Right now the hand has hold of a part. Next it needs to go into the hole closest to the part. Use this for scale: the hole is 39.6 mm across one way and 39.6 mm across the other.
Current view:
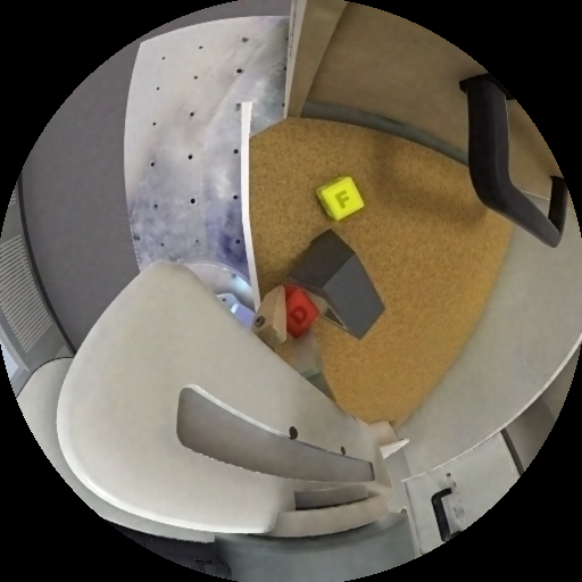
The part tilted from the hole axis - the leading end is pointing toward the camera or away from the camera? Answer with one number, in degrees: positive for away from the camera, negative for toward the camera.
5
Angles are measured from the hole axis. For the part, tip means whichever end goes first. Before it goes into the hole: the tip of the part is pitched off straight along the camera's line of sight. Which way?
Away from the lens
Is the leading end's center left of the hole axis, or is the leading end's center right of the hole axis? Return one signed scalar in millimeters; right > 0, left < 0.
-21.5
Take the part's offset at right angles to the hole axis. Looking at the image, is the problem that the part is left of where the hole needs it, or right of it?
It's left of it.
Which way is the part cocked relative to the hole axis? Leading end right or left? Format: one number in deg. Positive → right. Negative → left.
-3
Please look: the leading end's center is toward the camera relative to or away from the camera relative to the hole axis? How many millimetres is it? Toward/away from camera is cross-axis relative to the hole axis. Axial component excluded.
Unclear from this view: probably between 19.0 mm toward and 3.0 mm away. I'd look again from closer, or from another side.
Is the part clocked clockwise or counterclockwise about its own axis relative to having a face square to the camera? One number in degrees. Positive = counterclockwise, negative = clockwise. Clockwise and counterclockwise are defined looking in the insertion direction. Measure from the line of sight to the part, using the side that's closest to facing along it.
-29
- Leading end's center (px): (301, 296)
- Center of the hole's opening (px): (322, 308)
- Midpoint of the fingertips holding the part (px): (288, 307)
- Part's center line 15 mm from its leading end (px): (291, 308)
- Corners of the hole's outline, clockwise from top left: (301, 289), (323, 299), (344, 327), (322, 314)
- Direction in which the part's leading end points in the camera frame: [0.66, -0.71, 0.25]
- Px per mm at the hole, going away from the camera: 0.2
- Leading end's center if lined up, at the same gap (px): (318, 313)
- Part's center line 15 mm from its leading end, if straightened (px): (290, 308)
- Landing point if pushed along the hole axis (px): (306, 291)
